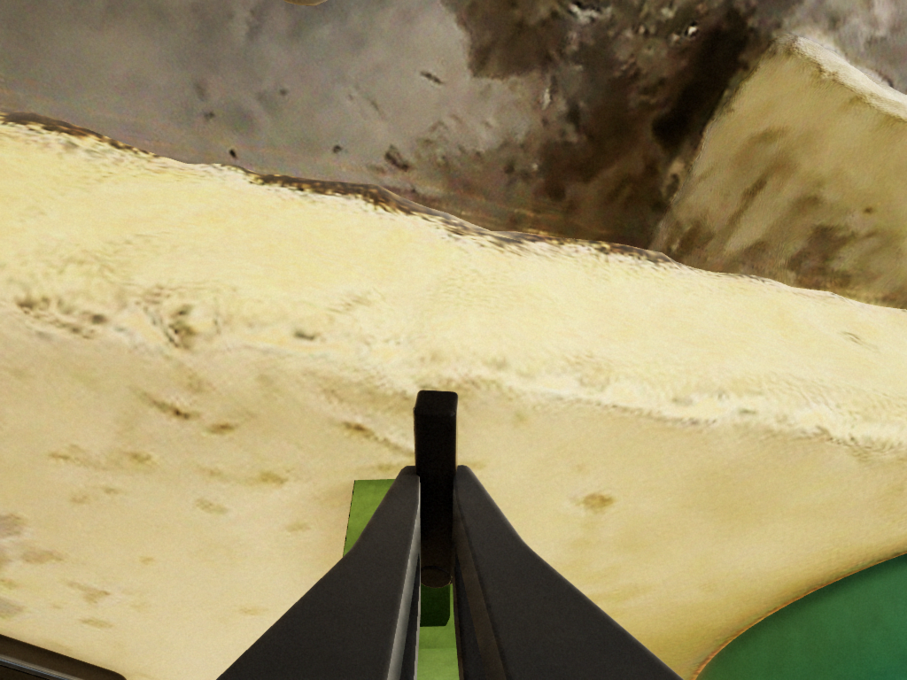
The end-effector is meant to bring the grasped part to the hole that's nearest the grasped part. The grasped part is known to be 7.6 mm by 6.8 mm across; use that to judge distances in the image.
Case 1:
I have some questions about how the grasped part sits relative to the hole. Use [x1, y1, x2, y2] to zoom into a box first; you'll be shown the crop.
[300, 420, 560, 680]
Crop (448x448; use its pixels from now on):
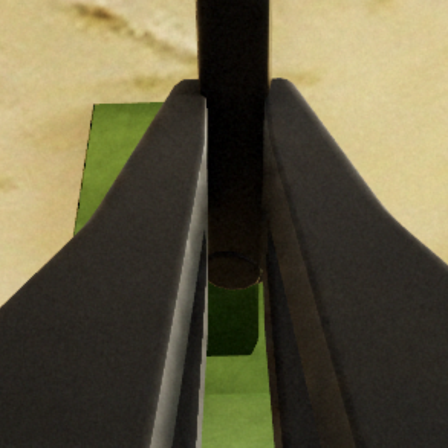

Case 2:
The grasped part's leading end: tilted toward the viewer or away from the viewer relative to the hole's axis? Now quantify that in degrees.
toward, 5.5 degrees

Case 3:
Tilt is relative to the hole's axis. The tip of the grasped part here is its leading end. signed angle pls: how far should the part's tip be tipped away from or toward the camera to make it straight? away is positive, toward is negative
+5.5°

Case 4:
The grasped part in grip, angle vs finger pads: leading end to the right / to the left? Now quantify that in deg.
right, 0.8 degrees

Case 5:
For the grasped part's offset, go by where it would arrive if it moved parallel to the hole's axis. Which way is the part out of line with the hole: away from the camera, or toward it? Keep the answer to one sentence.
It is out of line toward the camera.

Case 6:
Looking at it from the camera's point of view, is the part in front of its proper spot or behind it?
front

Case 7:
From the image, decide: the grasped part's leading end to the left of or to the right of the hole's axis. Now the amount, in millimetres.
right, 4.1 mm

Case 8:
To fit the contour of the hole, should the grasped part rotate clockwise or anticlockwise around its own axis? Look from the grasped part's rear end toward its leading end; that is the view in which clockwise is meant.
anticlockwise

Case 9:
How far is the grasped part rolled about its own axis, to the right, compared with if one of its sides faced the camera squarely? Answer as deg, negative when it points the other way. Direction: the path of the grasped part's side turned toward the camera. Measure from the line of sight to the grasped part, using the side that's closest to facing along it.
-6.7

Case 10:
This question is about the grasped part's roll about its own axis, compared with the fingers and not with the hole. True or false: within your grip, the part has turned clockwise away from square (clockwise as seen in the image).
True

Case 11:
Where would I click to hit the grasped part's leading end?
[238, 266]

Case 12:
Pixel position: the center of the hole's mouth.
[211, 312]

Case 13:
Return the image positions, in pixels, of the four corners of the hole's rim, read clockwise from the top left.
[168, 271], [259, 269], [258, 355], [161, 357]

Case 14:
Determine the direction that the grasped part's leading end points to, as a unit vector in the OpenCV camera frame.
[-0.01, 0.83, 0.56]

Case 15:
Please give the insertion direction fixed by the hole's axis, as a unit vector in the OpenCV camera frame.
[0.05, 0.76, 0.65]

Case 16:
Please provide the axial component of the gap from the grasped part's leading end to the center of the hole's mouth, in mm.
15.7 mm

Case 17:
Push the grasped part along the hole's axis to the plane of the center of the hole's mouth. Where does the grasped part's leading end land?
[246, 328]

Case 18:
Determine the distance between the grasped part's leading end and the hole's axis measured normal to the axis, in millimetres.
5.1 mm
